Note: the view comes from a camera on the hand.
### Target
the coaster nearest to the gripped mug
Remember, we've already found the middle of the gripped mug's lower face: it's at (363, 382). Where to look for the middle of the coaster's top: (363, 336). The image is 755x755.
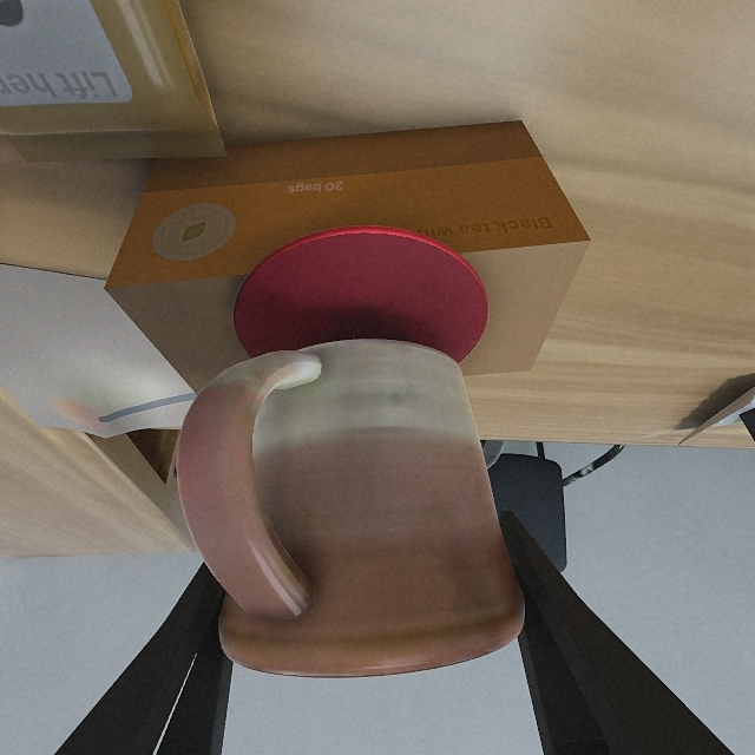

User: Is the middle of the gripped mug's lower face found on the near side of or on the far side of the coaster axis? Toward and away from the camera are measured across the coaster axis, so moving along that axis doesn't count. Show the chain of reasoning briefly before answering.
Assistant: Leading end at (363, 382), coaster at (363, 336)
Gap along the axis ≈ 10.6 mm
Pushed straight on, it lands at (362, 359)
Its miss has a component of 23.0 px to the far side
Scale that way ≈ 1.55 px/mm
Offset = 23.0 / 1.55 = 14.8 mm
Answer: Far side
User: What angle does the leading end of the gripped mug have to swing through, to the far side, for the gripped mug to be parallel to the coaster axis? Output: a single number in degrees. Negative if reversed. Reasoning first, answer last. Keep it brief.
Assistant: If it were straight, the gripped mug would be seen about 59° from end-on
It's seen about 68° from end-on
Its back end leans 68 - 59 = 9° to the far side, so its leading end points to the near side
Answer: +9
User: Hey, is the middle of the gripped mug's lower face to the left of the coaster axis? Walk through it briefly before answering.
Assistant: Leading end at (363, 382), coaster at (363, 336)
Gap along the axis ≈ 10.6 mm
Pushed straight on, it lands at (362, 359)
Its miss has a component of 2.6 px left
Scale that way ≈ 2.6 px/mm
Offset = 2.6 / 2.6 = 1.0 mm
Answer: Yes
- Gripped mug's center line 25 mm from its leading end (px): (366, 446)
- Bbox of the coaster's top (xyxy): [234, 230, 489, 396]
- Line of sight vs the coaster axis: 52°
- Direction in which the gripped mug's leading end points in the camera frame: [-0.06, -0.92, 0.39]
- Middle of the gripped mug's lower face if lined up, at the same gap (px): (365, 360)
